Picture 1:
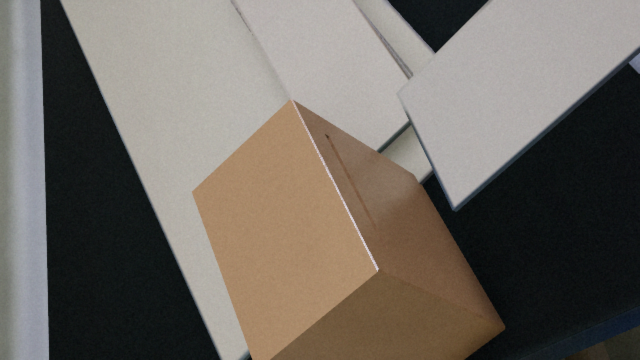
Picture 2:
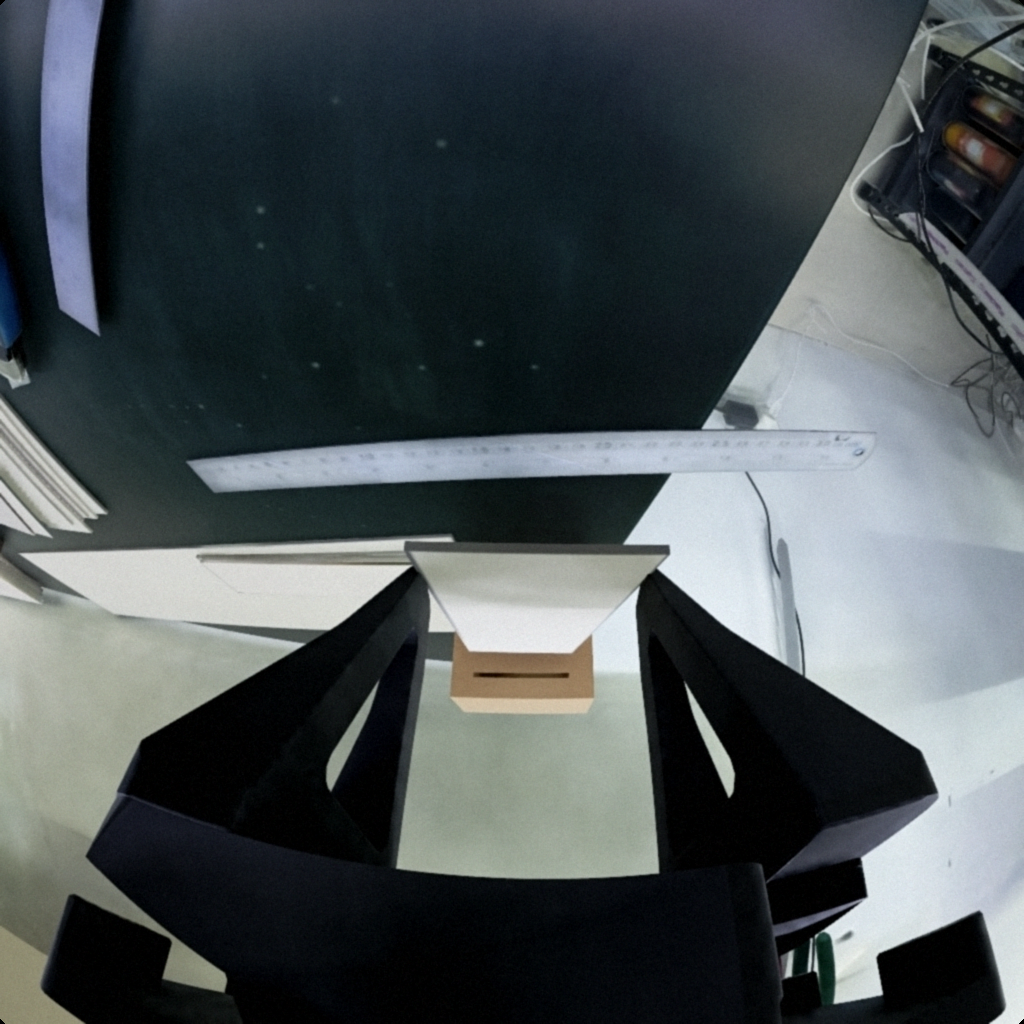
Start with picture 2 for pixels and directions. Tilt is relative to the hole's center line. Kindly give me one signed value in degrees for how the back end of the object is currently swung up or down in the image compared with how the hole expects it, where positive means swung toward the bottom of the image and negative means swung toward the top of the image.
+9°
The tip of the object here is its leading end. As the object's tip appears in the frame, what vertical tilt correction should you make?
Tip tilted down
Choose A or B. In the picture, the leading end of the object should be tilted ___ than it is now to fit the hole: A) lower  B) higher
A
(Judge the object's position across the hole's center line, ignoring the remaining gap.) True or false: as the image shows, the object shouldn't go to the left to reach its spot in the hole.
False
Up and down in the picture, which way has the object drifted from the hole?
Up
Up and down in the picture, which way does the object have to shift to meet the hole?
Down
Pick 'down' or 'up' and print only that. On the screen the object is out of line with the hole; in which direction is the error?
up
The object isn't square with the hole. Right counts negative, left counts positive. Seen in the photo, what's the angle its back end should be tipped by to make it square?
4°
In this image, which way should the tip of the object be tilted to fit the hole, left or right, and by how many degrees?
Right, 4 degrees
